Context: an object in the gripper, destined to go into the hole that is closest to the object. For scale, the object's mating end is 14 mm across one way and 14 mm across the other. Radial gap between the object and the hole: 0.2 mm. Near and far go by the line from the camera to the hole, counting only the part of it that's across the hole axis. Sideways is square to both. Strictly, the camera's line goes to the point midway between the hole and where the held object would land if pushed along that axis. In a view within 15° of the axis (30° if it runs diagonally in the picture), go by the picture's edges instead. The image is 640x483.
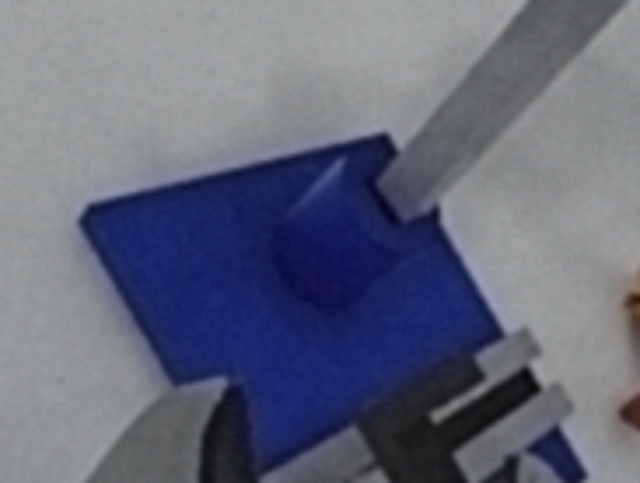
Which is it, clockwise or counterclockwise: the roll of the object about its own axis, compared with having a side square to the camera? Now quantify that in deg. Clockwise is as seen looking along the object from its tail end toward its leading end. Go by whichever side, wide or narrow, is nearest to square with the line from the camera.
Clockwise, 17°
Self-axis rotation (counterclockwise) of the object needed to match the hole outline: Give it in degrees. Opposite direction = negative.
-2
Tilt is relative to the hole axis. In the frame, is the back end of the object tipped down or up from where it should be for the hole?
up
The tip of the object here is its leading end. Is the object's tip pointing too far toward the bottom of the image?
Yes
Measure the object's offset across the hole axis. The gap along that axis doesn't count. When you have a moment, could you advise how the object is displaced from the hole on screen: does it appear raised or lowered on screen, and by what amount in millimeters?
Lowered, 2 mm
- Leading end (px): (402, 197)
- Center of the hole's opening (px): (394, 196)
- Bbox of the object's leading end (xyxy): [372, 173, 430, 222]
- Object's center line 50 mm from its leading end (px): (515, 71)
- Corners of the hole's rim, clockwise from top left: (363, 179), (397, 169), (423, 213), (390, 225)
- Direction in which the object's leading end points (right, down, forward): [-0.54, 0.44, 0.72]
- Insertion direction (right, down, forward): [-0.58, 0.34, 0.74]
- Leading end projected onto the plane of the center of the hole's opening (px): (397, 201)
